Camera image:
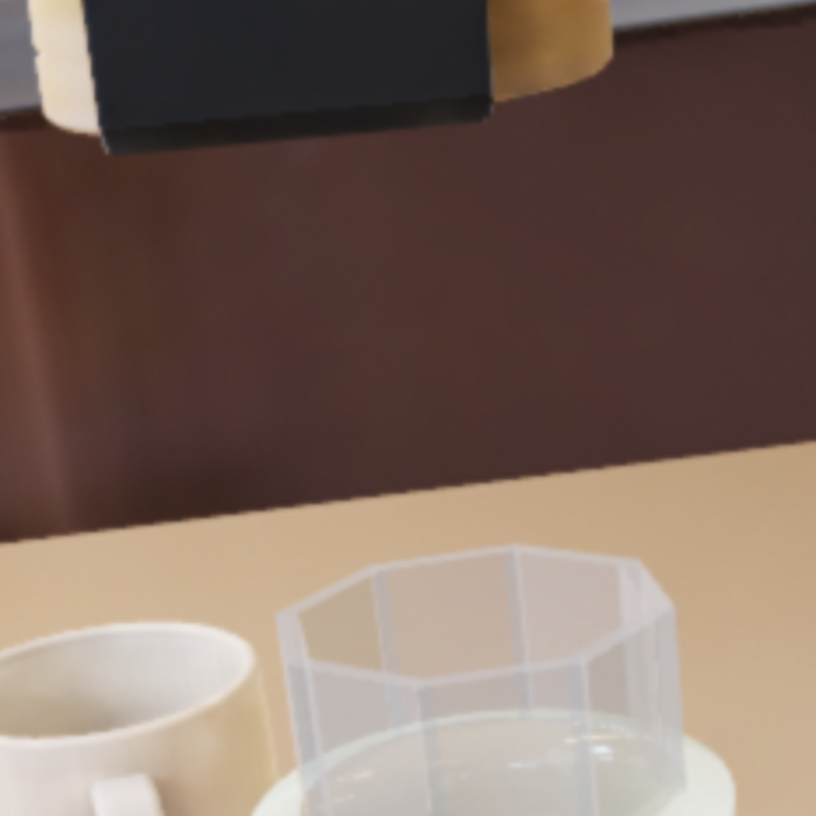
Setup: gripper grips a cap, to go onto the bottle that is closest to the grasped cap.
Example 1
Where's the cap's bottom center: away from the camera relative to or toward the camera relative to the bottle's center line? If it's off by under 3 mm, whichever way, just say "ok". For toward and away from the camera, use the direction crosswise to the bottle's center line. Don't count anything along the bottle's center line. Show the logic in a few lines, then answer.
Bottom at (329, 90), bottle at (470, 610)
Gap along the axis ≈ 32.6 mm
Pushed straight on, it lands at (396, 639)
Its miss has a component of 19.7 px toward the camera
Scale that way ≈ 5.38 px/mm
Offset = 19.7 / 5.38 = 3.7 mm
Answer: toward
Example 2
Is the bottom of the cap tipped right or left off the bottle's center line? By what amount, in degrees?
1 deg left
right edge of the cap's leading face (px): (611, 60)
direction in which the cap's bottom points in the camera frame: [0.09, 0.90, 0.42]
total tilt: 1 deg
